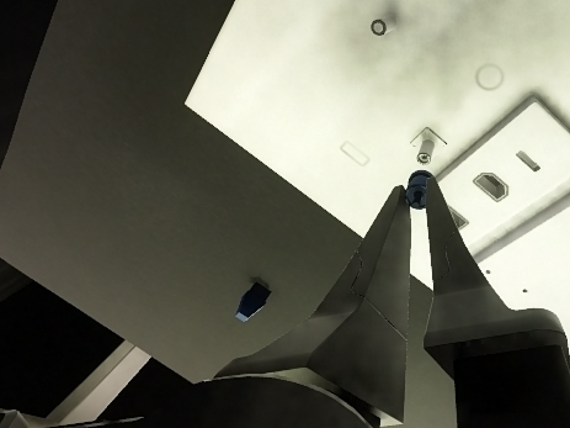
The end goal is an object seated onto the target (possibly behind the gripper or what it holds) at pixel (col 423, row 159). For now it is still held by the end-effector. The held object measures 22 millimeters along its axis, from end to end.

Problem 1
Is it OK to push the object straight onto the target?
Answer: Not yet. Swing the object's back end 12 degrees further from the camera, pivoting on its leading end. Move the object 3 mm to the left and 2 mm nearer to the camera. Then slide it straight on.
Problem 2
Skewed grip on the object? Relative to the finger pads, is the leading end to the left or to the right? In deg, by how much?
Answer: 0 degrees
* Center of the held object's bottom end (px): (422, 182)
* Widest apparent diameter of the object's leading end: 28 px
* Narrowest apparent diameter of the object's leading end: 25 px
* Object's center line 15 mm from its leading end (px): (418, 197)
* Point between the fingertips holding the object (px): (416, 188)
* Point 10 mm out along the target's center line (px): (420, 169)
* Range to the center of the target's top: 16.2 cm
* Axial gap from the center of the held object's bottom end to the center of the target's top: 17 mm
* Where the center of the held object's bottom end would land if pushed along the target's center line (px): (428, 163)
